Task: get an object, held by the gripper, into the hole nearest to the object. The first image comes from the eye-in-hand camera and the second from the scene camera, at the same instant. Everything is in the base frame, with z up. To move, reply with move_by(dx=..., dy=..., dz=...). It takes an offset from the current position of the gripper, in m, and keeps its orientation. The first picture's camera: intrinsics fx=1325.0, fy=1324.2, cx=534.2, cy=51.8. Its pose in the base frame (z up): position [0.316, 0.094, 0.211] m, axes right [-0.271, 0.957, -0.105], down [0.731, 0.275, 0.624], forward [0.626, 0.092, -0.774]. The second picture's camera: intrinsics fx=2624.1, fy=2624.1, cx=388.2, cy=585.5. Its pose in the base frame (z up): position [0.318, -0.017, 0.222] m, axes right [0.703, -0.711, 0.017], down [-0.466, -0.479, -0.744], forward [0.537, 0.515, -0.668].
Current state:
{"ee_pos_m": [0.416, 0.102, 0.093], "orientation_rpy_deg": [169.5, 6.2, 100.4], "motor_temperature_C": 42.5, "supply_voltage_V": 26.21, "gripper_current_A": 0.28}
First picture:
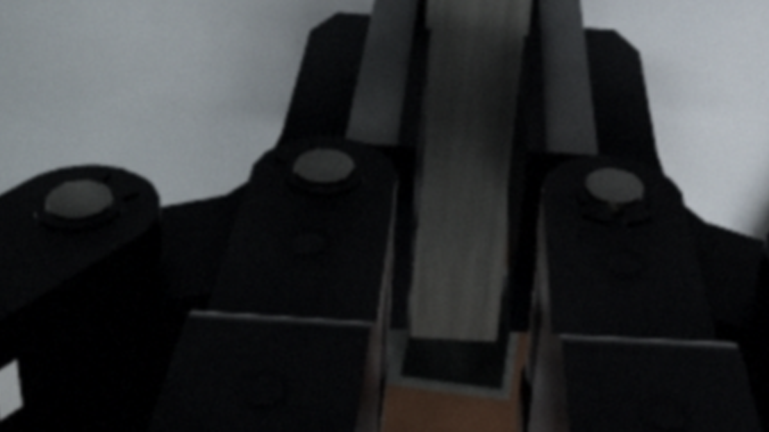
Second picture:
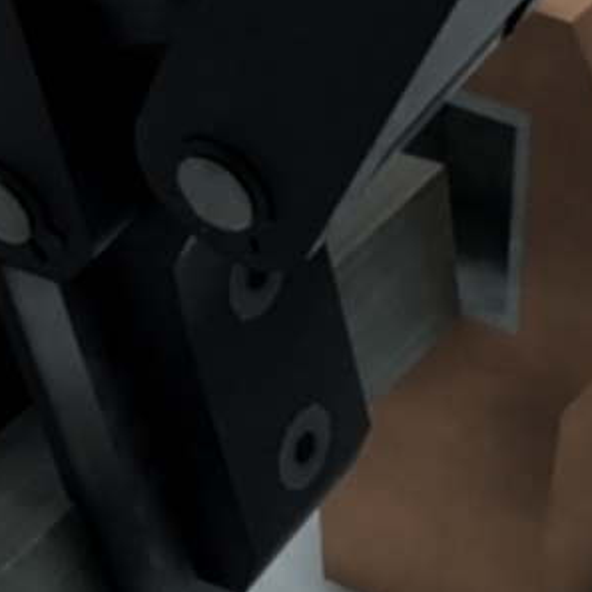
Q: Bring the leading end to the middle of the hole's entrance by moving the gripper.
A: move_by(dx=0.005, dy=0.001, dz=0.000)
